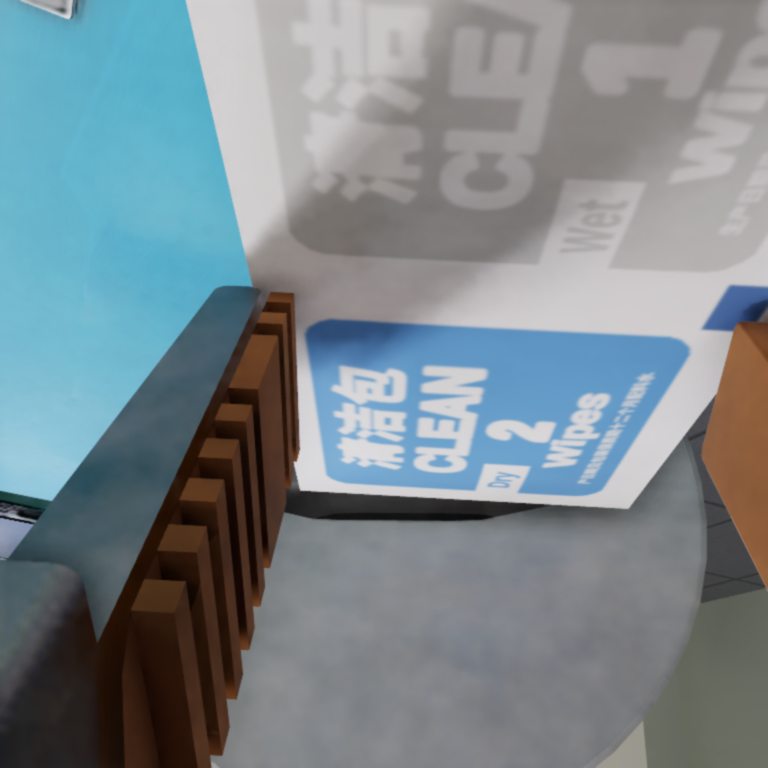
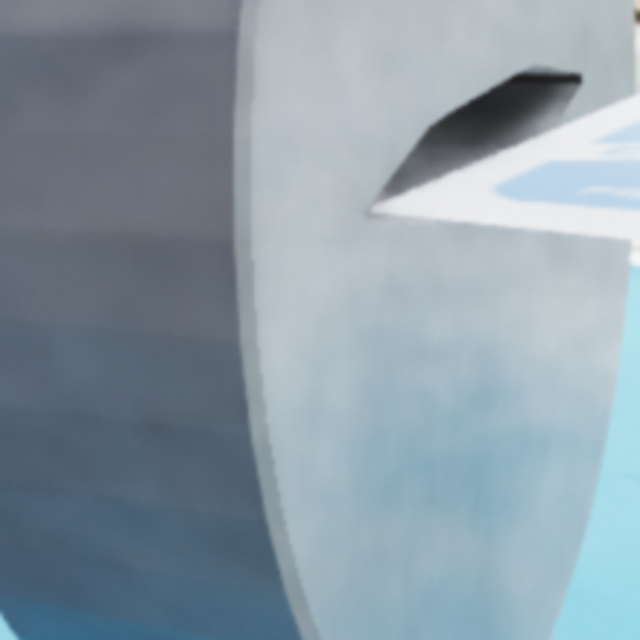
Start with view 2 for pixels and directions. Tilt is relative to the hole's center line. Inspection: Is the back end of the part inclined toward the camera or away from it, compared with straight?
The back end is inclined 7.8° toward the camera.
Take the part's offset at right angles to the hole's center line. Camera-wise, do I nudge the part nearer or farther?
farther
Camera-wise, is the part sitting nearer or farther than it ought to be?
nearer
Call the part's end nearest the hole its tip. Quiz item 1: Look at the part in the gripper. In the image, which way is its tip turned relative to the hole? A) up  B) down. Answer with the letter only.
A
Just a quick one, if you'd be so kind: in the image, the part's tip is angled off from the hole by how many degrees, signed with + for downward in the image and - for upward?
-2.7°
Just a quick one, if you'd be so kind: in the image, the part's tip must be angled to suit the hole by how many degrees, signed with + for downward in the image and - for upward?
+2.7°
